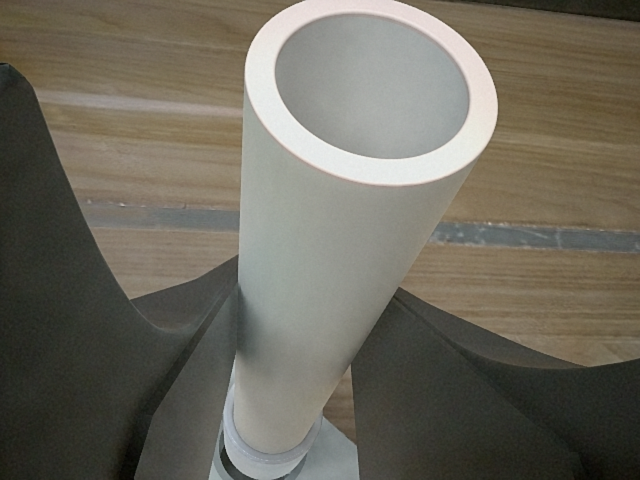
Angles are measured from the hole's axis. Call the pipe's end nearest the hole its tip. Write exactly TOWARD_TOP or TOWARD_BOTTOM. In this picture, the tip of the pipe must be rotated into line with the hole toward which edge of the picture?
TOWARD_BOTTOM
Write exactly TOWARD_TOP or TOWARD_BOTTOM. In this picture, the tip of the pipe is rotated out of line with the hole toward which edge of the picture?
TOWARD_TOP
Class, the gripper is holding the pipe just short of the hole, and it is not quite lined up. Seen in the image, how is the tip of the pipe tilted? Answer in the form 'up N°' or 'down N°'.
up 2°
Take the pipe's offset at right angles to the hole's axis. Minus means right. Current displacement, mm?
-1.4 mm
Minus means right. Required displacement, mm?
1.4 mm
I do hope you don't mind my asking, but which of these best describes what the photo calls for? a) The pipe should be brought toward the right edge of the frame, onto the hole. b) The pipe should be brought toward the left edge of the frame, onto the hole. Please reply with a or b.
b
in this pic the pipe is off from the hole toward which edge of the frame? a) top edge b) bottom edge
b
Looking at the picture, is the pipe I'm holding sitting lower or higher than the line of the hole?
lower
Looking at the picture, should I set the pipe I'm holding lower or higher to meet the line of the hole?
higher
